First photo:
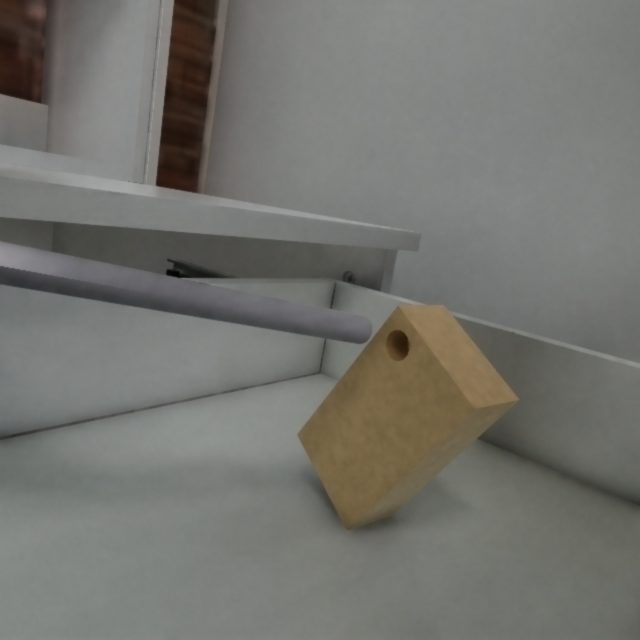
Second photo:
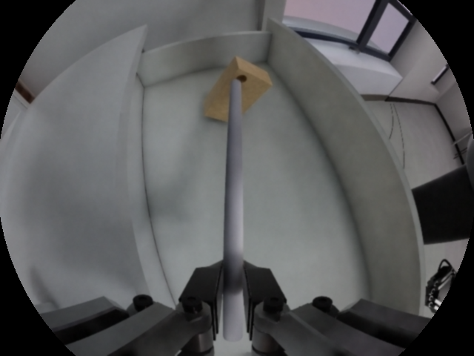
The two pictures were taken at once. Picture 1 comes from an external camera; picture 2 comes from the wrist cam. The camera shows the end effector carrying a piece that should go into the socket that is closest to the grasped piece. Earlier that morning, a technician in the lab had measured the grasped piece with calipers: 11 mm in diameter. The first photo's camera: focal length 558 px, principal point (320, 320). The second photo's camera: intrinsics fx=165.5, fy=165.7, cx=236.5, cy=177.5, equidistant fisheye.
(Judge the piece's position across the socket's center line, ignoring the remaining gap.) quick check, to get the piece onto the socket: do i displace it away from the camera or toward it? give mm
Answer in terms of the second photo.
away from the camera, 5 mm

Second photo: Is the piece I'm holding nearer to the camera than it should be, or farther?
It's nearer than it should be.

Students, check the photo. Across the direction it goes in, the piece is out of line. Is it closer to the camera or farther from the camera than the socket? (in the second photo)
Closer

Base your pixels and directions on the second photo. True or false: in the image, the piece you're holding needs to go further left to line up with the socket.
False

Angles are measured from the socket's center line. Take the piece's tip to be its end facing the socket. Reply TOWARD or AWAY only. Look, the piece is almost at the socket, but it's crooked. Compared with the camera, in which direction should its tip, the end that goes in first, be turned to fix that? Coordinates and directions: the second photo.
TOWARD

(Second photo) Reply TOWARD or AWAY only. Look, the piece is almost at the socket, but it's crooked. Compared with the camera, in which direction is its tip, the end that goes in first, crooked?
AWAY

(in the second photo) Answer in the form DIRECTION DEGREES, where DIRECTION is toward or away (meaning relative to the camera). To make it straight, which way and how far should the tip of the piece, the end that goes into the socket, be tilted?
toward 9

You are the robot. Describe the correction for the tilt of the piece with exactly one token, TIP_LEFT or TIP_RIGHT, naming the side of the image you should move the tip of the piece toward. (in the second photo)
TIP_LEFT
